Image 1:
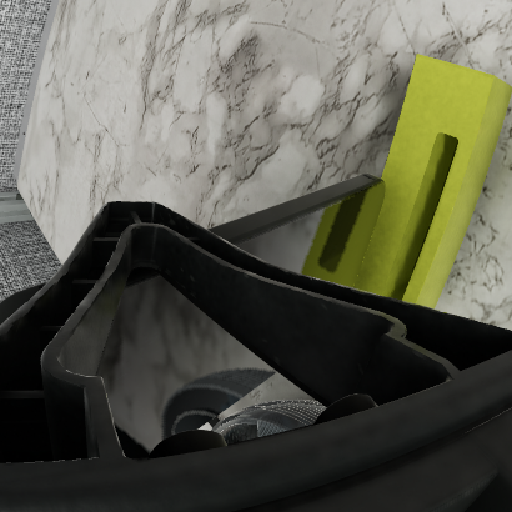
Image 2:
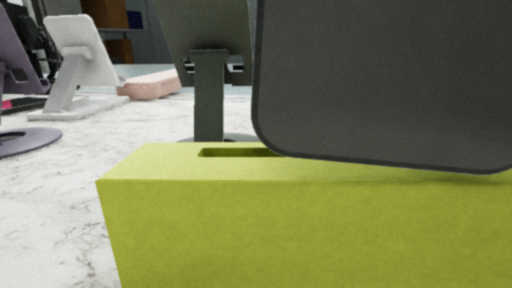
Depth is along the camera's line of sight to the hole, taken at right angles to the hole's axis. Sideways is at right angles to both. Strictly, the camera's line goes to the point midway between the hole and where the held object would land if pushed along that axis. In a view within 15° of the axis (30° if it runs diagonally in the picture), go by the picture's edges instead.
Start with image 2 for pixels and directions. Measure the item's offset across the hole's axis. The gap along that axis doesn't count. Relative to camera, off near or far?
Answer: Near
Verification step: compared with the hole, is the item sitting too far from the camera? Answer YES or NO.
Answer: NO
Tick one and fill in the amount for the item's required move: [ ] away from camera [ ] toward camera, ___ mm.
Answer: Away from camera, 14.7 mm
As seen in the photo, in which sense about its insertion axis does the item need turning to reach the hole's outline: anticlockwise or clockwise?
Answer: anticlockwise
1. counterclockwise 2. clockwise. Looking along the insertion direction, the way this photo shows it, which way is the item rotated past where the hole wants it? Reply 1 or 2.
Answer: 2
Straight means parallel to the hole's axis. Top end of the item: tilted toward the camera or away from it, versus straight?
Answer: Away
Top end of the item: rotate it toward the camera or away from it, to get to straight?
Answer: Toward
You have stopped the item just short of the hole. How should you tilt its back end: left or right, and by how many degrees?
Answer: Left, 4°
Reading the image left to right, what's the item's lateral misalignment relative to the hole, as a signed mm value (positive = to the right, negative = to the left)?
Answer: +22.7 mm
